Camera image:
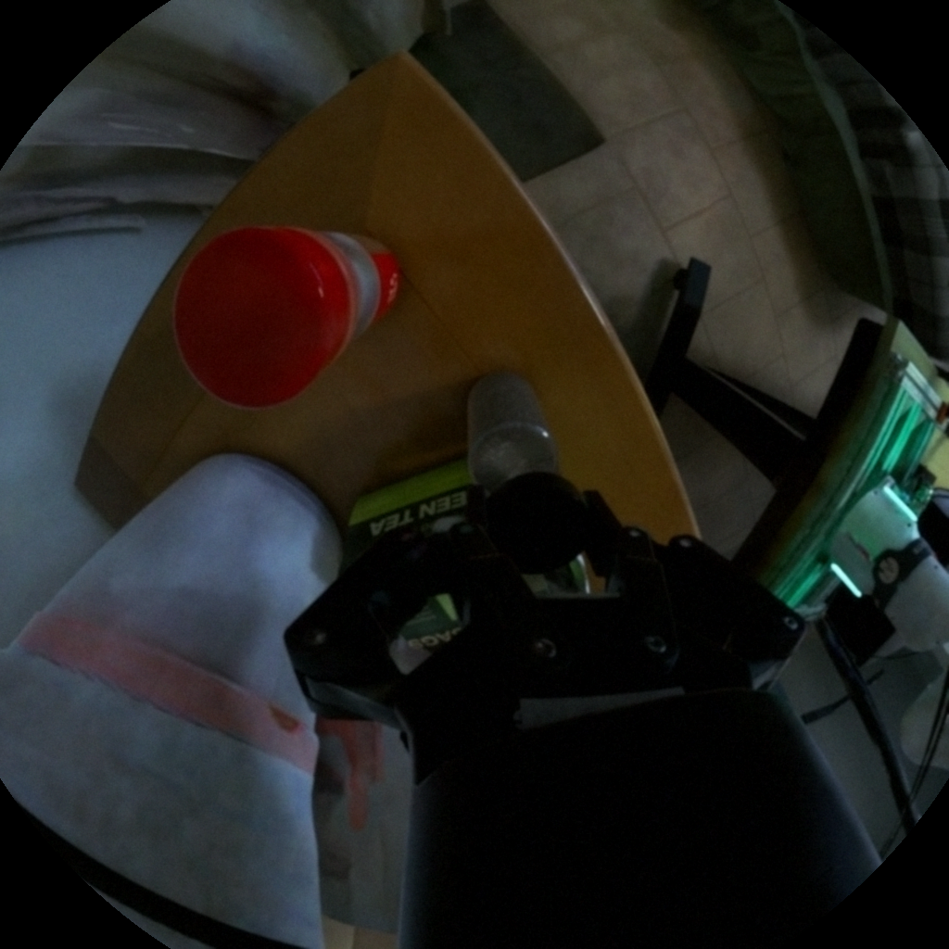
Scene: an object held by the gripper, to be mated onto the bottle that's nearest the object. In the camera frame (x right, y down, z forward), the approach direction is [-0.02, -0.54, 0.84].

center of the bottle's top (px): (515, 466)
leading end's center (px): (534, 517)
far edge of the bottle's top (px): (522, 498)
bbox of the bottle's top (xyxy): [474, 430, 554, 499]
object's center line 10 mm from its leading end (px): (537, 532)
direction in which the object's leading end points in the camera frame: [0.01, -0.49, 0.87]
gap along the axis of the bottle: 25 mm
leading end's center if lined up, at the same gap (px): (521, 498)
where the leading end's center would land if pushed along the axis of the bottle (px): (527, 485)
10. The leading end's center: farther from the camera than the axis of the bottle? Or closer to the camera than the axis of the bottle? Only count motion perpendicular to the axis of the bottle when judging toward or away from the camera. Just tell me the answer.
farther
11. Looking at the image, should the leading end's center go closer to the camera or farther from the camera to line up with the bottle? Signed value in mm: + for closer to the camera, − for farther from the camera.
12
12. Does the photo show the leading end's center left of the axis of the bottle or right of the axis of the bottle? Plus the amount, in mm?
right, 4 mm
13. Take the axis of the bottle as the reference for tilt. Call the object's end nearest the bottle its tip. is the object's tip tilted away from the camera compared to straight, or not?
yes
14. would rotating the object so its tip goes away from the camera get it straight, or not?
no
